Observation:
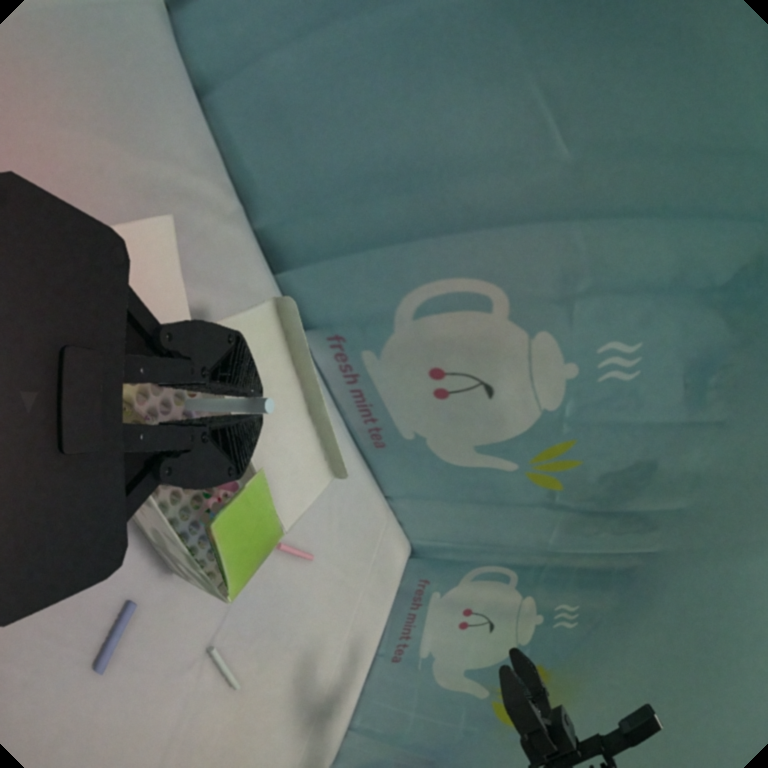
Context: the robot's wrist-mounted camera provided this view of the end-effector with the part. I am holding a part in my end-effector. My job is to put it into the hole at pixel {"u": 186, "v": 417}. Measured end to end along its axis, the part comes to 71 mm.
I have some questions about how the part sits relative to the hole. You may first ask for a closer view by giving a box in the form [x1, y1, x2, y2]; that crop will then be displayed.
[140, 340, 240, 440]
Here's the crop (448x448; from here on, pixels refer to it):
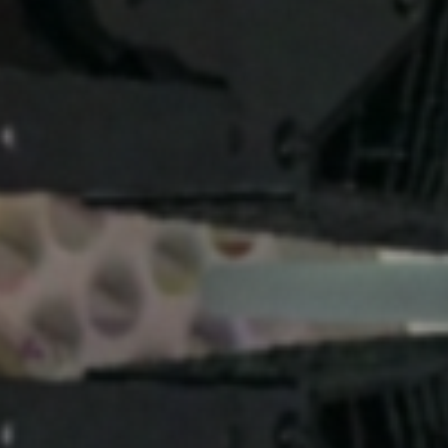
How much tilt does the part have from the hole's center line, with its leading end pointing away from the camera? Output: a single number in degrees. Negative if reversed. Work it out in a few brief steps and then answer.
If it were straight, the part would be seen about 34° from end-on
It's seen about 39° from end-on
Its back end leans 39 - 34 = 5° away from the camera, so its leading end points toward the camera
=> -5
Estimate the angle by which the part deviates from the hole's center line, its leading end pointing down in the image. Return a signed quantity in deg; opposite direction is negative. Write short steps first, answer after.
Leading end at [217, 290]
30 mm back along its center line: [352, 292]
If it were straight, that would be at [337, 292]
The difference has a component of 1.2 px up in the image
At about 7.4 px/mm, that's 1.2 / 7.4 = 0.2 mm
Its back end leans asin(0.2 / 30) = 0° that way
=> 0
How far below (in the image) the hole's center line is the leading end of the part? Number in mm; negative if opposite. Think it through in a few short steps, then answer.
Leading end at [217, 290], hole at [210, 348]
Gap along the axis ≈ 2.4 mm
Pushed straight in, it lands at [208, 289]
Its miss has a component of 58.5 px up in the image
Scale that way ≈ 6.75 px/mm
Offset = 58.5 / 6.75 = 8.7 mm
=> -8.7
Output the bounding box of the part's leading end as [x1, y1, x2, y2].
[197, 263, 236, 316]
